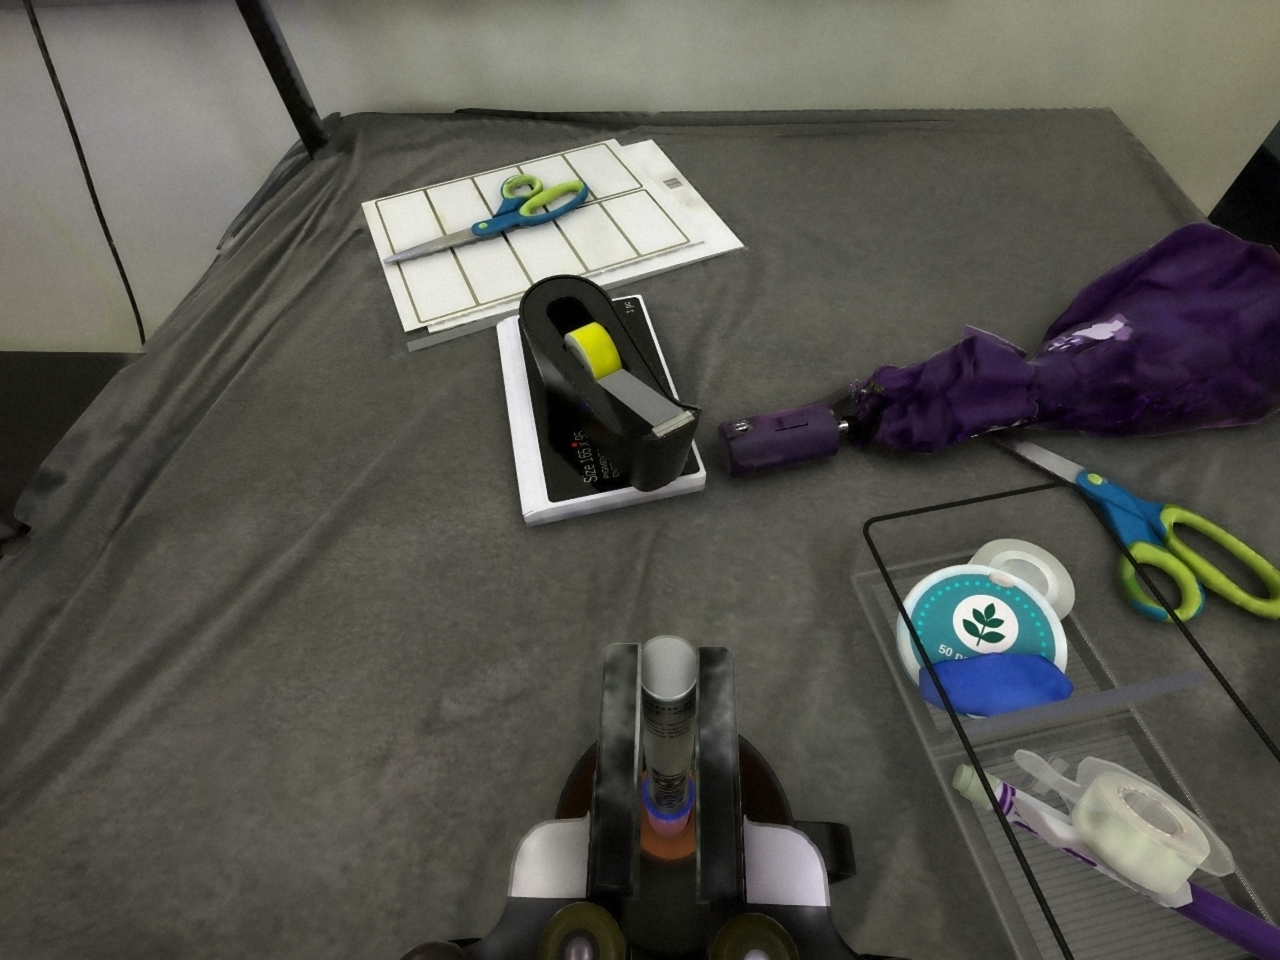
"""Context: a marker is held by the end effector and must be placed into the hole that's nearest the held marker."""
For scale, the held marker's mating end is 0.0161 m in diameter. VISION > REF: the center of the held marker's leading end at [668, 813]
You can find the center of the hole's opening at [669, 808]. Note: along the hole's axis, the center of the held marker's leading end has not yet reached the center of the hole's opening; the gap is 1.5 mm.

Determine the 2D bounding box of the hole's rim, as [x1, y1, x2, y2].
[647, 784, 691, 833]

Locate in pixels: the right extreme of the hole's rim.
[691, 808]

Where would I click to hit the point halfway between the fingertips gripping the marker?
[668, 670]

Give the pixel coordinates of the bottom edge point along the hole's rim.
[670, 833]

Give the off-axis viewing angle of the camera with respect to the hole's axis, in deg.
9

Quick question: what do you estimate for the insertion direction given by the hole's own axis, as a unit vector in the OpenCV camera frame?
[0.03, 0.59, 0.81]

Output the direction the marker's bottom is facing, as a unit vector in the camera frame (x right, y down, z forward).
[0.04, 0.59, 0.81]

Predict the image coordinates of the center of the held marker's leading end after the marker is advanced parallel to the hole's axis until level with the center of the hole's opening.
[668, 814]

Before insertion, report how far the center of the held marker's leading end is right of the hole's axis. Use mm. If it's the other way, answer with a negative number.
-1

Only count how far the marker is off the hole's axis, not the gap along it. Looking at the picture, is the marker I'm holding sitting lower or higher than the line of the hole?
lower

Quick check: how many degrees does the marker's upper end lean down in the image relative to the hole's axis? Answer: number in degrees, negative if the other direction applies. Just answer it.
0
